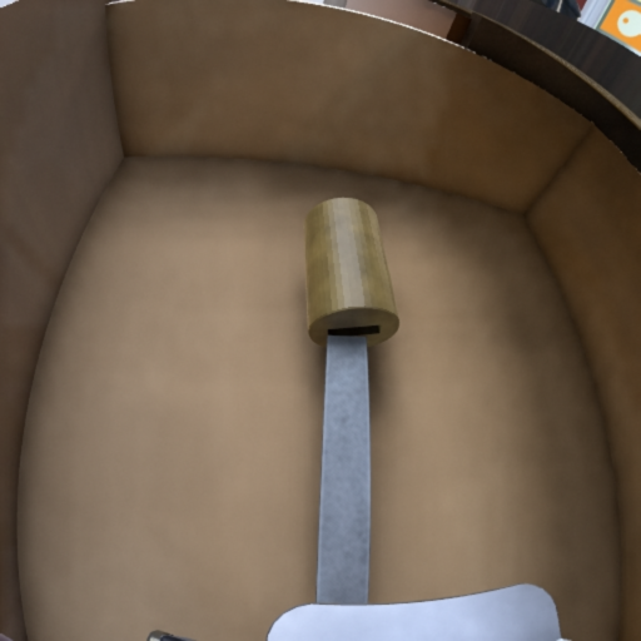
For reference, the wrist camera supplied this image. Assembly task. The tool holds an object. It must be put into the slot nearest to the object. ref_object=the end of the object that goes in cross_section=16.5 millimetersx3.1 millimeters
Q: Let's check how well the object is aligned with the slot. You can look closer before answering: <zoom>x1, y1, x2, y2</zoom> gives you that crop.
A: <zoom>200, 280, 440, 520</zoom>
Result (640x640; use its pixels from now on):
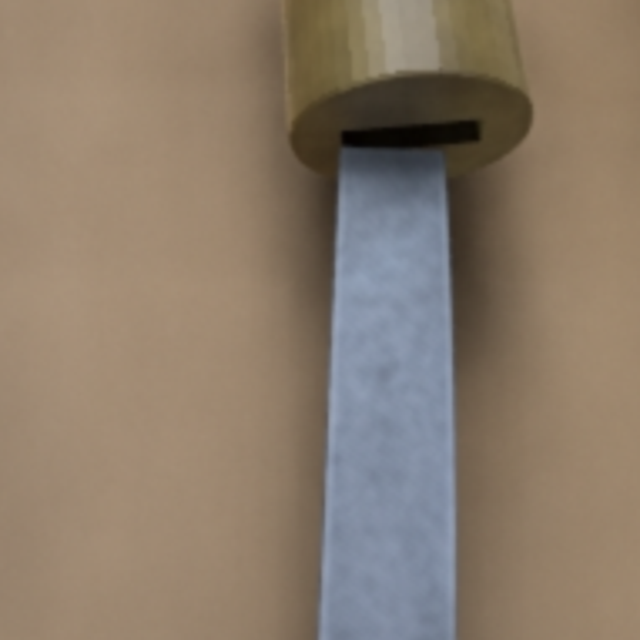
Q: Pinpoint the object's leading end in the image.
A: [391, 151]
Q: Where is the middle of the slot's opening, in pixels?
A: [412, 136]
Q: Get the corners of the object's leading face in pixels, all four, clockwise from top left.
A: [339, 145], [445, 149], [443, 157], [338, 154]
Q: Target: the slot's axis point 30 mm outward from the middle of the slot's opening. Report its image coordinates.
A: [434, 336]
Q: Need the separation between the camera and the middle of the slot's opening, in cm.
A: 13.1 cm
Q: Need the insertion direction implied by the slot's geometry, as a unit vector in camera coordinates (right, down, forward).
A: [-0.06, -0.87, 0.48]
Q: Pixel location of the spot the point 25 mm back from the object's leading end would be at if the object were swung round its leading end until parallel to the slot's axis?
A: [408, 318]
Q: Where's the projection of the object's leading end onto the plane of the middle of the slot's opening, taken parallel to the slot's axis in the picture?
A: [390, 138]
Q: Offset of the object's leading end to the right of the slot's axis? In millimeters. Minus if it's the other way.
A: -3
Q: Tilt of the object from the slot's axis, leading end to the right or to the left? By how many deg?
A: 5° right
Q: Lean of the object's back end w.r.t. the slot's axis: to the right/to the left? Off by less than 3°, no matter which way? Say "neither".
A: Left
